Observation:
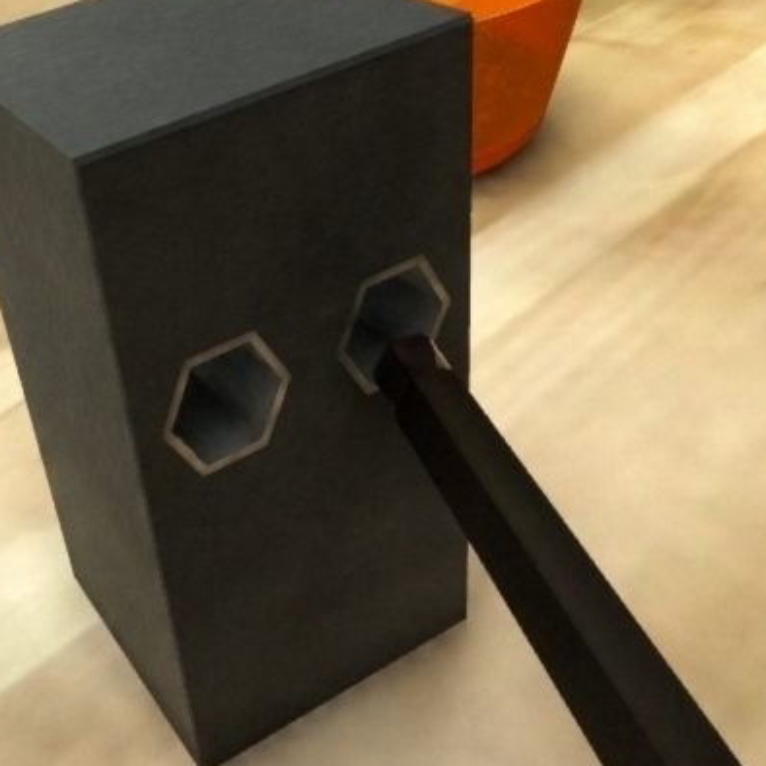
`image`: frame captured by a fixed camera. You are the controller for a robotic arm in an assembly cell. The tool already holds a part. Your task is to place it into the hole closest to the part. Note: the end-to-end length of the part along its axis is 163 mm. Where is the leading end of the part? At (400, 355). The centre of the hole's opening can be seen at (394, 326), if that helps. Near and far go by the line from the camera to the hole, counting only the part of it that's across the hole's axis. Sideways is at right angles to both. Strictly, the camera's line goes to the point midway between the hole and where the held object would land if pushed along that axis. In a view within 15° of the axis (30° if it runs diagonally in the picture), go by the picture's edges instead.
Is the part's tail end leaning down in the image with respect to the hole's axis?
Yes
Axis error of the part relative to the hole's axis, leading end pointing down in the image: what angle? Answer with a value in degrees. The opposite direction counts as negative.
-13
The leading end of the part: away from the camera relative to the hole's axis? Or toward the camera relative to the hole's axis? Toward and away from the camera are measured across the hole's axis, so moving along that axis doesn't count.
Away
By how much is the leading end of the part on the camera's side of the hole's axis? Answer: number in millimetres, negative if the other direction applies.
-2.6
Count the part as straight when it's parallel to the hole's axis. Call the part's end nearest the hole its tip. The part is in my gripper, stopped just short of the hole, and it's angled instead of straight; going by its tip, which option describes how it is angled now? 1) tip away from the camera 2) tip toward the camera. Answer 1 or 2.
1
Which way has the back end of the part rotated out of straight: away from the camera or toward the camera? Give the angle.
Toward the camera, 15°
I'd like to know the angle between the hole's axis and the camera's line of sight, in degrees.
50°
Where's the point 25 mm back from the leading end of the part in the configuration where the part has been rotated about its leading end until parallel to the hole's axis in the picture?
(562, 470)
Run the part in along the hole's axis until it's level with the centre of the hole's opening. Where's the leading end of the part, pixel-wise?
(393, 351)
